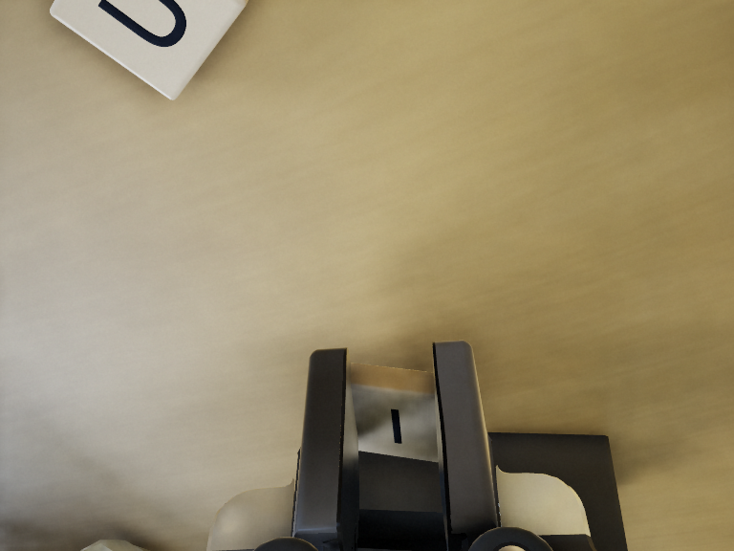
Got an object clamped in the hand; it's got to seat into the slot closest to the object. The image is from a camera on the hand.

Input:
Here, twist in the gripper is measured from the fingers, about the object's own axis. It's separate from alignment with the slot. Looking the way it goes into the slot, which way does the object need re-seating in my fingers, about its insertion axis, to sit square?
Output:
Counterclockwise

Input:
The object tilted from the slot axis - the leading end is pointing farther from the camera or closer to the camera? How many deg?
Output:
3 degrees closer

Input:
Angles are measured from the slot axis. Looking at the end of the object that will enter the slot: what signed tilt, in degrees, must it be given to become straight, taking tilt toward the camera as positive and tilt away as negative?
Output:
-3°

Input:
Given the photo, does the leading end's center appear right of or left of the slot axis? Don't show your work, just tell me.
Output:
Right

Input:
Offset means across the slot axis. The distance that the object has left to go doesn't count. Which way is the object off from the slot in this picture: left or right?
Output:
right

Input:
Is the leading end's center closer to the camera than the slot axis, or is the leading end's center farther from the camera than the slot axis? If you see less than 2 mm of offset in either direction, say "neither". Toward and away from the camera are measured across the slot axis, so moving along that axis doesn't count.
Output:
Farther

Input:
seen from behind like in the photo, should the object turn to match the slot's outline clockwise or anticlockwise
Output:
anticlockwise

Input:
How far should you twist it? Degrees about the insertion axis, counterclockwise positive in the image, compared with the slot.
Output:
+8

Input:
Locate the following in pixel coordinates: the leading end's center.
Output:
(403, 445)

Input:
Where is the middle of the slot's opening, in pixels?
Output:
(393, 529)

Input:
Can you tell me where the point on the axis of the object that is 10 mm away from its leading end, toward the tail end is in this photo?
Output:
(399, 412)

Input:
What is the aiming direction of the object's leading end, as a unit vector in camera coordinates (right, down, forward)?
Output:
[0.09, 0.77, 0.63]

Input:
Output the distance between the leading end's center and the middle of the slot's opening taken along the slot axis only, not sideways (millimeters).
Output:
12.5

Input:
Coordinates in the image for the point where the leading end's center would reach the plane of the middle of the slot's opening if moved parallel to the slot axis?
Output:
(406, 481)

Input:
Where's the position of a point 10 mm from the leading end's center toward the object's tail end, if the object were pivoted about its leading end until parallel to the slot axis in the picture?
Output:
(399, 414)

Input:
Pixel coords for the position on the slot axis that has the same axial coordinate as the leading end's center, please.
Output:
(389, 495)
